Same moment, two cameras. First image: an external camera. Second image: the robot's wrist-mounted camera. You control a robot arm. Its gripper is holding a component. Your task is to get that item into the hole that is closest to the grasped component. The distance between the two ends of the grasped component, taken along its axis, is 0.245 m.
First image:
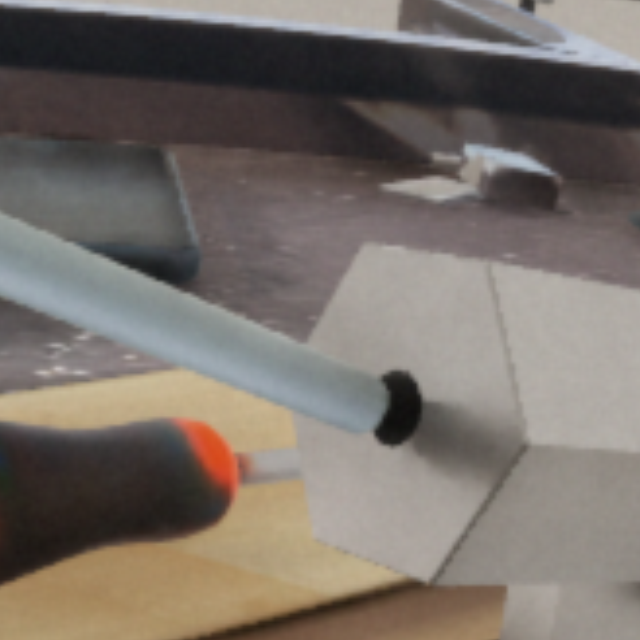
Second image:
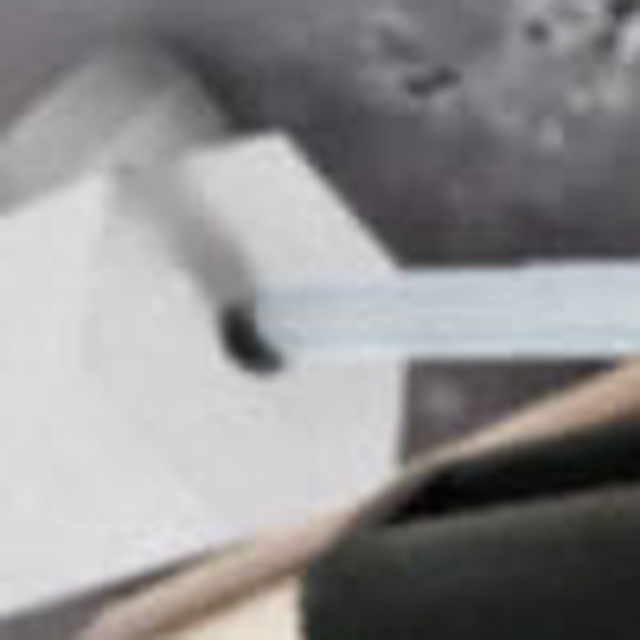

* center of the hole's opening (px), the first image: [394, 407]
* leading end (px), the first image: [372, 408]
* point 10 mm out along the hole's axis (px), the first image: [325, 401]
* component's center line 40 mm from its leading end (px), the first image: [66, 278]
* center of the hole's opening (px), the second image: [257, 330]
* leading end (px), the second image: [280, 319]
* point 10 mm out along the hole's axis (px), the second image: [326, 305]
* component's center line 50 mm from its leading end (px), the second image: [606, 305]
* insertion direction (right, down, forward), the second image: [-0.75, 0.27, 0.61]
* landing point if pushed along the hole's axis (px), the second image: [258, 327]
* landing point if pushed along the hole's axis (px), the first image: [394, 410]
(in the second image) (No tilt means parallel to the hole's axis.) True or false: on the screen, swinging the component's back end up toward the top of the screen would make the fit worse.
False
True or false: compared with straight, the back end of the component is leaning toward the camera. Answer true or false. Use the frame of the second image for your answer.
true
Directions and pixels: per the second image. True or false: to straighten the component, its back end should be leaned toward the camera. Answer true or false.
false
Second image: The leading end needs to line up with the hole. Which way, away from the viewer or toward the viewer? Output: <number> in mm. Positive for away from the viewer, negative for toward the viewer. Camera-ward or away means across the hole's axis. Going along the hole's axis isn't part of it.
-0.2
